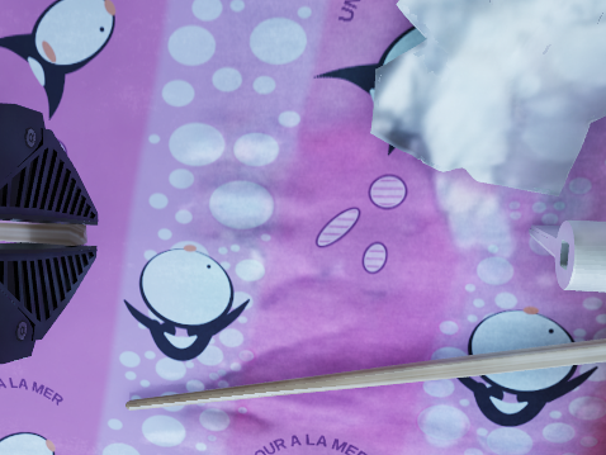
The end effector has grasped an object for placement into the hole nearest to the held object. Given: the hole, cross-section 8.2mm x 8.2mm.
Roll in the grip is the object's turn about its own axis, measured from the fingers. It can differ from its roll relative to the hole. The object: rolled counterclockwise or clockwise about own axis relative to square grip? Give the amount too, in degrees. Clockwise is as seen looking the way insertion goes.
Can't tell exactly from this view: probably between 27 degrees clockwise and 1 degree counterclockwise. A closer look or another angle would help.
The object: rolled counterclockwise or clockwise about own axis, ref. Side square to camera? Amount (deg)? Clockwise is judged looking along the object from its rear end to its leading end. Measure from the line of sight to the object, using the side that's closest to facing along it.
Hard to tell from this view: probably between 25 degrees clockwise and 3 degrees counterclockwise. A closer look or another angle would help.
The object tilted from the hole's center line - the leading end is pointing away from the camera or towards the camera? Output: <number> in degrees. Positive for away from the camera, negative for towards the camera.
-23
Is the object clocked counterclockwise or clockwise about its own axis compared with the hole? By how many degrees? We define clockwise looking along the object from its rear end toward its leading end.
Hard to tell from this view: probably between 21 degrees clockwise and 7 degrees counterclockwise. A closer look or another angle would help.
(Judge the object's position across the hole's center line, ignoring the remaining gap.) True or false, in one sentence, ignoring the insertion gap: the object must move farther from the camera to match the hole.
True, it must move farther from the camera.
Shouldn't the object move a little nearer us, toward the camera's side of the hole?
No
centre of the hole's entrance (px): [564, 254]
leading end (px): [82, 235]
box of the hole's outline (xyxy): [559, 239, 569, 271]
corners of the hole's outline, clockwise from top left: [561, 239], [569, 243], [566, 271], [559, 265]
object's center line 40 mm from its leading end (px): [11, 231]
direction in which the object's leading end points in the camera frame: [0.83, 0.03, -0.55]
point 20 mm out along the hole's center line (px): [493, 251]
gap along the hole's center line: 151 mm
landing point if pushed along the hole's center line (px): [573, 258]
